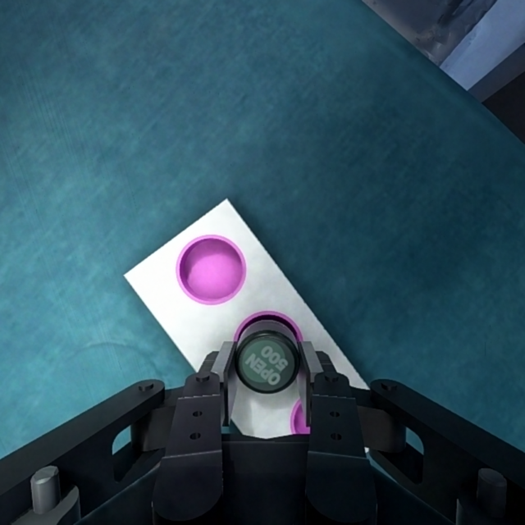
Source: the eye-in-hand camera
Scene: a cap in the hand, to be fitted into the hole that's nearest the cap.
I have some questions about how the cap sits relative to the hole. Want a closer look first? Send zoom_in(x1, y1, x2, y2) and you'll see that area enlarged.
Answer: zoom_in(220, 300, 330, 410)
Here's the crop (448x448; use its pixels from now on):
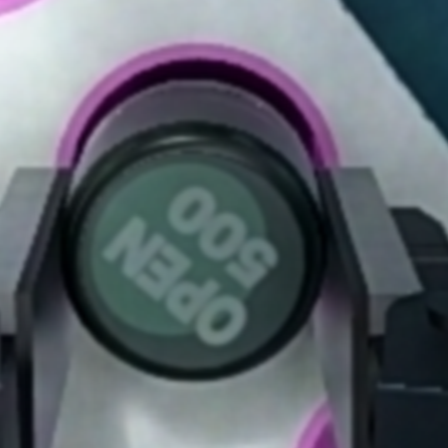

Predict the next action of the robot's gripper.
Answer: Swing the cap's back end 5 deg up in the image, pivoting on its leading end. Then guide it straight in.
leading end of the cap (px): [194, 196]
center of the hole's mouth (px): [197, 187]
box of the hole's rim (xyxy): [68, 58, 326, 316]
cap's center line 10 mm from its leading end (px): [194, 228]
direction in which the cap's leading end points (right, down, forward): [0.02, -0.09, 1.00]

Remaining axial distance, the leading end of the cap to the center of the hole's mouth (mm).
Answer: Hard to tell from nearly end-on: about 0 to 16 mm. A side view would help.
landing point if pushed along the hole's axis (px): [194, 188]
